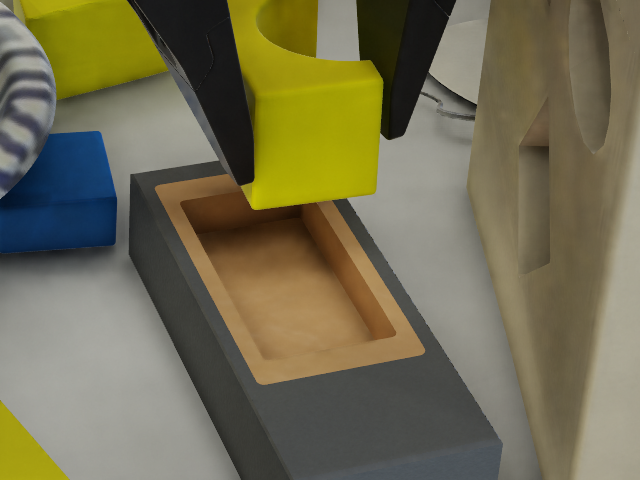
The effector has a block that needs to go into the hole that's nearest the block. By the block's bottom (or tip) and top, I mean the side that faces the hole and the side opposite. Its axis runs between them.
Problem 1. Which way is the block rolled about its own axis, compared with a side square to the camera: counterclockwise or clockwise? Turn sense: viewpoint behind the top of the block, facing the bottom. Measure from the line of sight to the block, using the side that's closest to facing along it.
Counterclockwise
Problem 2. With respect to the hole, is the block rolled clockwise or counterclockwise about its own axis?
Clockwise
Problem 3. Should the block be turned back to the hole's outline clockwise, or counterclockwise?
counterclockwise
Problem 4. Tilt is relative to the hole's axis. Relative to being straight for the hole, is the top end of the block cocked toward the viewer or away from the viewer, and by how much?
Away from the viewer, 4°
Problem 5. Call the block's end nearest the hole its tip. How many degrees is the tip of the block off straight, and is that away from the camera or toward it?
4°, toward the camera
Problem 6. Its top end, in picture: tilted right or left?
left
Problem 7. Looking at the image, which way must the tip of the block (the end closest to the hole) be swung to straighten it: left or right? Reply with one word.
left
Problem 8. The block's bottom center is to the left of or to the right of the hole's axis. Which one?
Left
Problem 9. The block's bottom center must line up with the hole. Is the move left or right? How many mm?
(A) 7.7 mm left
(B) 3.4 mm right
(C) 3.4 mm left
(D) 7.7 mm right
B
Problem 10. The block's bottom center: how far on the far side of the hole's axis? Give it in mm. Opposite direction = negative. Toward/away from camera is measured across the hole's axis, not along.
+18.7
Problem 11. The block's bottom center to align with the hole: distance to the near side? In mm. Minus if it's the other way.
+18.7
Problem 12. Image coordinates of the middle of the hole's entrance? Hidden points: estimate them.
(284, 266)
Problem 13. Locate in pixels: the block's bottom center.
(279, 138)
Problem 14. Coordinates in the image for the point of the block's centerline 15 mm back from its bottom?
(280, 82)
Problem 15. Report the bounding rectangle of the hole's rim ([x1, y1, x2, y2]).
[177, 181, 399, 360]
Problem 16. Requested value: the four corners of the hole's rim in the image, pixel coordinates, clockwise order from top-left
(177, 201), (303, 181), (399, 335), (264, 360)
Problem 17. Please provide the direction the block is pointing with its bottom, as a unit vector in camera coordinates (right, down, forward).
[-0.03, 0.84, 0.54]
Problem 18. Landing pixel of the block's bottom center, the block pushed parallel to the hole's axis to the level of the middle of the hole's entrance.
(273, 218)
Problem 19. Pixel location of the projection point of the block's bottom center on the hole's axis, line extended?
(290, 185)
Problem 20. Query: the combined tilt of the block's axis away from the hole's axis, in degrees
4
